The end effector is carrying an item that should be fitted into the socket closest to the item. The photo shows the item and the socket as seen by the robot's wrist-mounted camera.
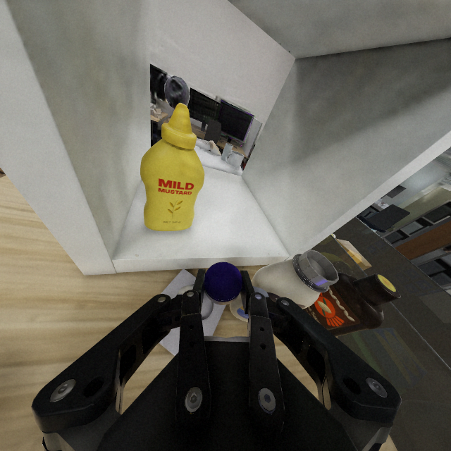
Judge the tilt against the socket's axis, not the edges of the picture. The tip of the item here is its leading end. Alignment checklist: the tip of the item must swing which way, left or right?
left

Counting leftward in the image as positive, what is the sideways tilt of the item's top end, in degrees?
16°

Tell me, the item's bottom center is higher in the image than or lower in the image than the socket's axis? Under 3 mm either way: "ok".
ok

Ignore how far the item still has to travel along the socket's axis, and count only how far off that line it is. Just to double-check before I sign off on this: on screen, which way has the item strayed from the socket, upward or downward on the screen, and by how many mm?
Downward, 2.1 mm

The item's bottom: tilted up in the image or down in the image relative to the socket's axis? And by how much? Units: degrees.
up, 6°

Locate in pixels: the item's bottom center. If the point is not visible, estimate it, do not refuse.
(222,284)

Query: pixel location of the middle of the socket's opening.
(200,304)

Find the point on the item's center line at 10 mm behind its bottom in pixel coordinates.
(223,281)

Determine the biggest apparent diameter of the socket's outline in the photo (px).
31 px

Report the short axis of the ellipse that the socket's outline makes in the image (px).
27 px

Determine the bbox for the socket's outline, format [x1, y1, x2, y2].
[186, 289, 213, 320]

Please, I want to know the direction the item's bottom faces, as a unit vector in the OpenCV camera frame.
[-0.07, 0.65, 0.76]

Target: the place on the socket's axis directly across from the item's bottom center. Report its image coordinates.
(218,281)

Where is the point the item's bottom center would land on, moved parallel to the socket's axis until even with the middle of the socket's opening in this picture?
(203,306)
